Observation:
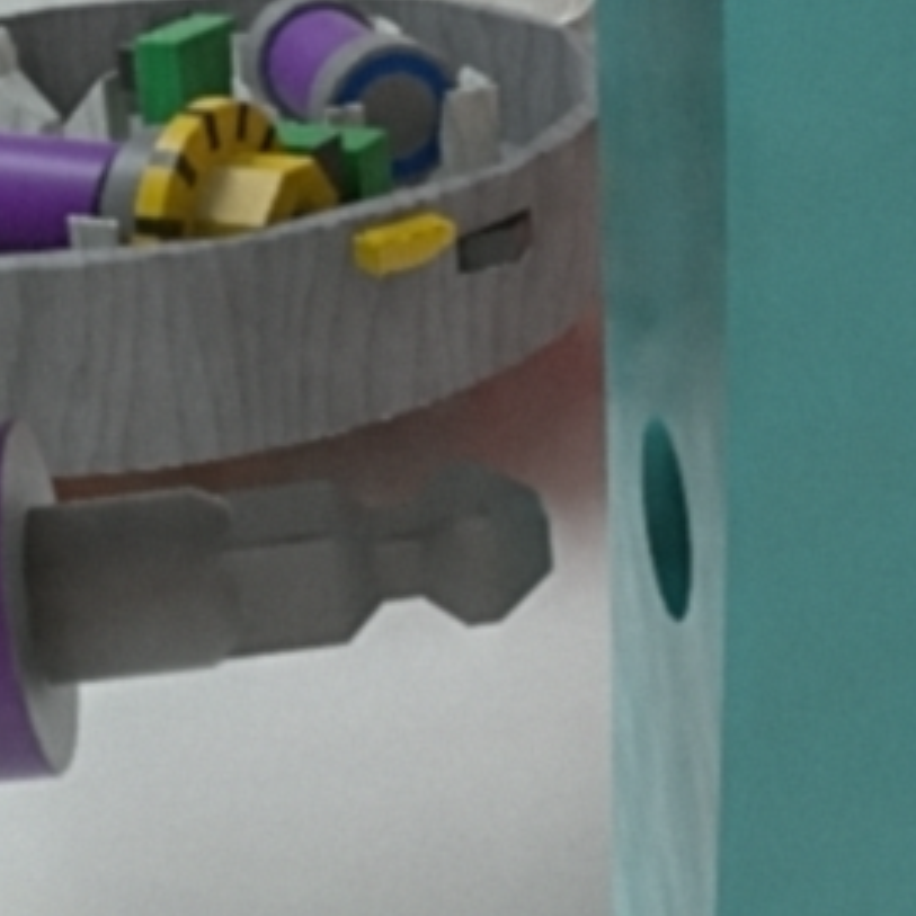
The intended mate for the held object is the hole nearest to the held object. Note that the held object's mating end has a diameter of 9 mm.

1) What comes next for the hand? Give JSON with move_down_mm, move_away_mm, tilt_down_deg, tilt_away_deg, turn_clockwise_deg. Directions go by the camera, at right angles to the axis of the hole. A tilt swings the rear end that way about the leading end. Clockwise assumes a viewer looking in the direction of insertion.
{"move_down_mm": 0.1, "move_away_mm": 1.5, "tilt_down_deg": -2, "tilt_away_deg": -2, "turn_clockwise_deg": 0}

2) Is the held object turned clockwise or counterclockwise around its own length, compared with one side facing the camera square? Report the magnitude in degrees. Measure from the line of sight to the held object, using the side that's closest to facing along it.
27° clockwise
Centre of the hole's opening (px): x=665, y=518
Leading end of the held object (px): x=547, y=531
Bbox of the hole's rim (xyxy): [641, 414, 692, 622]
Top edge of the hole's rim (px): x=652, y=414
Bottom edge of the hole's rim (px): x=677, y=622
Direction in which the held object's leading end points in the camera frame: [0.99, -0.13, 0.08]
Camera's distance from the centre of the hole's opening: 8.7 cm
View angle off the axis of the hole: 78°
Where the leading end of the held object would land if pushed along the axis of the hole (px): x=671, y=515
